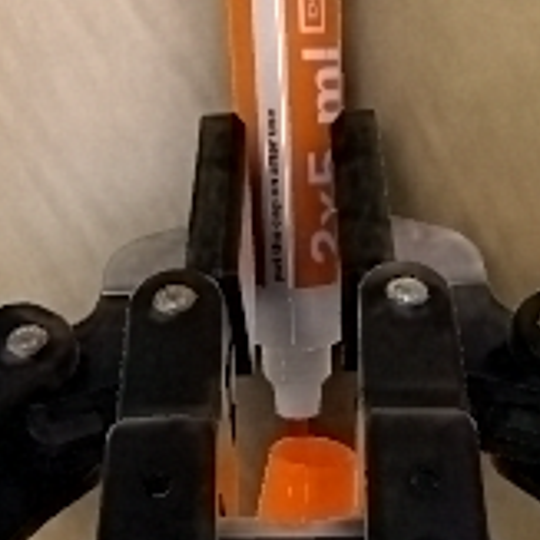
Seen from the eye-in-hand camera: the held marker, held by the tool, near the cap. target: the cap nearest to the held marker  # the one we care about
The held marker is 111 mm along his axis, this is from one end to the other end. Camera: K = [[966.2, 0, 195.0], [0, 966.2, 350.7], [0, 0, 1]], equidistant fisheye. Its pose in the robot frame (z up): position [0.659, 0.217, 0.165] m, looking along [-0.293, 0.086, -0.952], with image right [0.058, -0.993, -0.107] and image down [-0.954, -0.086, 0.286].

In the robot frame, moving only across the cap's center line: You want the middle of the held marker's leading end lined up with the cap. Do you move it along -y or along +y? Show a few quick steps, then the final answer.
Move right ≈ 2.8 mm, along [0.00, -1.00, 0.04]
Move to the far side ≈ 0.0 mm, along [0.00, -0.04, -1.00]
y: 2.8 × -1.0 + 0.0 × -0.04 = -2.8 mm
So: -y

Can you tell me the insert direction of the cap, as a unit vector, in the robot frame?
[-1.00, 0.00, 0.00]

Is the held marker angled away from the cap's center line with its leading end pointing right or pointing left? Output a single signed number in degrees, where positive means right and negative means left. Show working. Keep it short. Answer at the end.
Leading end at (298, 441)
50 mm back along its center line: (290, 151)
If it were straight, that would be at (324, 152)
The difference has a component of 34.3 px left
At about 6.21 px/mm, that's 34.3 / 6.21 = 5.5 mm
Its back end leans asin(5.5 / 50) = 6° that way, so its leading end points right
So: 6

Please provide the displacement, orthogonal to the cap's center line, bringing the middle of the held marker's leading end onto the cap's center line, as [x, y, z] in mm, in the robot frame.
[0.0, -2.8, 0.2]

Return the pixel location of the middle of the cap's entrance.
(313, 452)

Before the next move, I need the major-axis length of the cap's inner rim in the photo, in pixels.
73

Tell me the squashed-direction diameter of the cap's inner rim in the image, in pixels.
28

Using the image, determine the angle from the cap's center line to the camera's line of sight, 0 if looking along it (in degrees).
67

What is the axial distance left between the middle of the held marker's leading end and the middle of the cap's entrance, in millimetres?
1.7

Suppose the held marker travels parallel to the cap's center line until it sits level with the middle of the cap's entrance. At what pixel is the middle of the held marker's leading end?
(297, 450)
